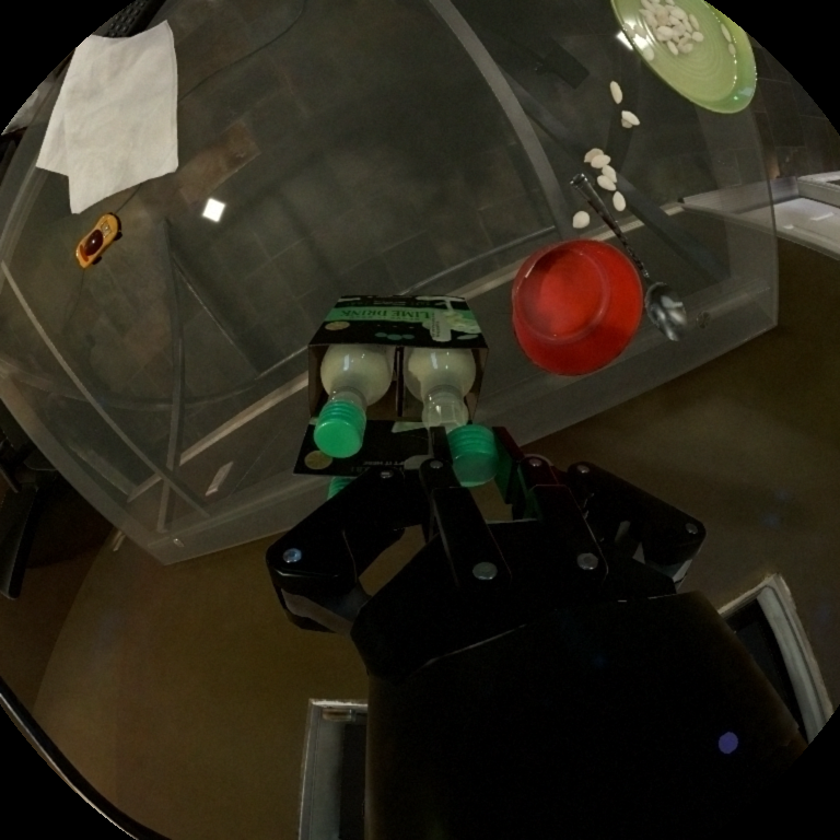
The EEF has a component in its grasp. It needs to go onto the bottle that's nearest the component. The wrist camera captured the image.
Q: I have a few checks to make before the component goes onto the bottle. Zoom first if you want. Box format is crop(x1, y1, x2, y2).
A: crop(400, 420, 540, 560)
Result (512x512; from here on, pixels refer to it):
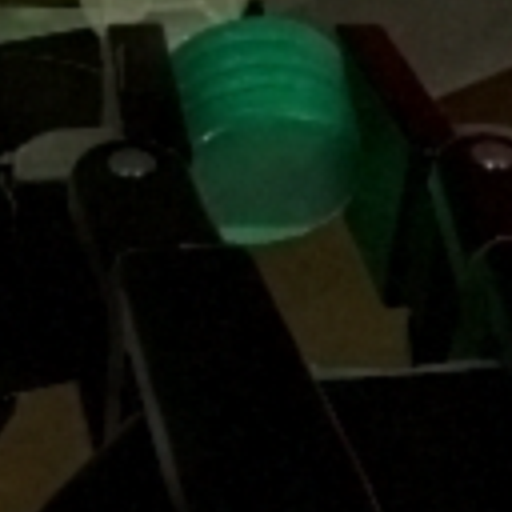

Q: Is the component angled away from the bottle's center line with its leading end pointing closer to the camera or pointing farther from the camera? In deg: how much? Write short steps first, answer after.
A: If it were straight, the component would be seen about 41° from end-on
It's seen about 47° from end-on
Its back end leans 47 - 41 = 6° farther from the camera, so its leading end points closer to the camera
=> closer, 6 degrees

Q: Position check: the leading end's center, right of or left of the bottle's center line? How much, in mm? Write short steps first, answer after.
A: Leading end at [248, 83], bottle at [173, 57]
Gap along the axis ≈ 8.5 mm
Pushed straight on, it lands at [241, 44]
Its miss has a component of 69.5 px right
Scale that way ≈ 7.29 px/mm
Offset = 69.5 / 7.29 = 9.5 mm
=> right, 9.5 mm

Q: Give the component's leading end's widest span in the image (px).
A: 194 px

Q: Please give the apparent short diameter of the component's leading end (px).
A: 133 px

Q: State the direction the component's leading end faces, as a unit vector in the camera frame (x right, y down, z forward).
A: [-0.02, -0.67, 0.74]

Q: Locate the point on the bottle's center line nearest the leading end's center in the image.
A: [178, 97]
